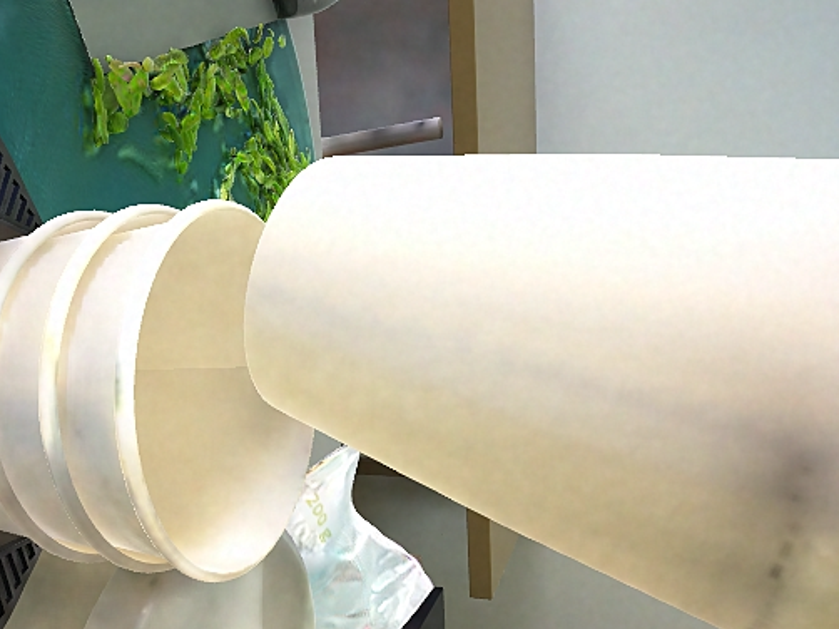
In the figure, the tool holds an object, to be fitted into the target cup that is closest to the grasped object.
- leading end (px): [316, 288]
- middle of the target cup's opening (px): [241, 392]
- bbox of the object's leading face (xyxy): [241, 156, 375, 410]
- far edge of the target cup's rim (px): [312, 381]
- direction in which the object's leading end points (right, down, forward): [-0.85, -0.28, 0.45]
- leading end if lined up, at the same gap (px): [314, 392]
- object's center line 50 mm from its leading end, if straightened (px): [574, 273]
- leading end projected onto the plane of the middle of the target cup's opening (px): [244, 292]

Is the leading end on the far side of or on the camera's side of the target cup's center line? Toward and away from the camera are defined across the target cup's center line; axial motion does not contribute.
far side

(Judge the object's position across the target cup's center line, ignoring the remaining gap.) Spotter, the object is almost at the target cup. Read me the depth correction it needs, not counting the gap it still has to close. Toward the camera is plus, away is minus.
+2.7 mm

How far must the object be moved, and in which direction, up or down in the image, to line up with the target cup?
21.1 mm down

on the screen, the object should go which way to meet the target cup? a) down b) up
a

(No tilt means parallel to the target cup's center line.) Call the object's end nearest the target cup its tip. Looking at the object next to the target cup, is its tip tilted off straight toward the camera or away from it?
Its tip is tilted off away from the camera.

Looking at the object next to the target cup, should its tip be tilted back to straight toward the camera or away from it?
Its tip should be tilted back toward the camera.

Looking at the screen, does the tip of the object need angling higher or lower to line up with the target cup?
Lower
